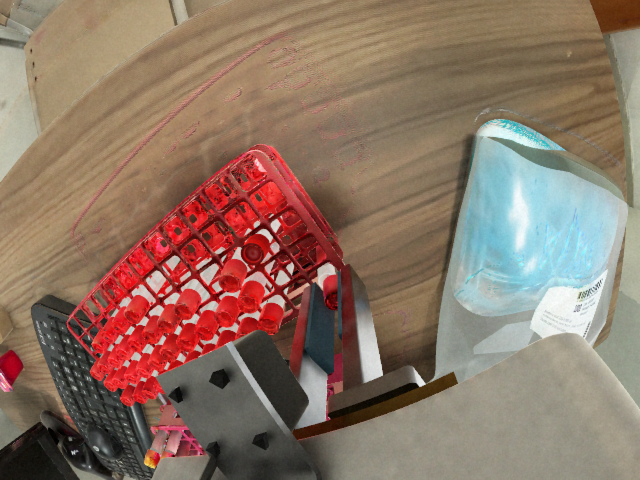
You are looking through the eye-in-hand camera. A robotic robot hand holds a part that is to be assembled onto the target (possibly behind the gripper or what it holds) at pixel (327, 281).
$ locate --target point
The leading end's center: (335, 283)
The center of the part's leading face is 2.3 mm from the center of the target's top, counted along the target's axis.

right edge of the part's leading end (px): (347, 282)
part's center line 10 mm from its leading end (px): (336, 294)
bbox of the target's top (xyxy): [317, 272, 336, 289]
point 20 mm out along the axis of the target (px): (329, 298)
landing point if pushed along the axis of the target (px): (334, 281)
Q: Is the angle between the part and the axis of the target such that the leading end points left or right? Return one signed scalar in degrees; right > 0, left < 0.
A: 2
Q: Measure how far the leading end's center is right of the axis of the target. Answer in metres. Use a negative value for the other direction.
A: 0.0042
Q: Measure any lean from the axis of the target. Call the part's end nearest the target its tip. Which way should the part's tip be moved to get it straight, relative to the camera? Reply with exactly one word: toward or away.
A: away
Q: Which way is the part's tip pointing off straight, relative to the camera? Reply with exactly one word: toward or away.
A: toward
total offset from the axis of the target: 0.0044 m
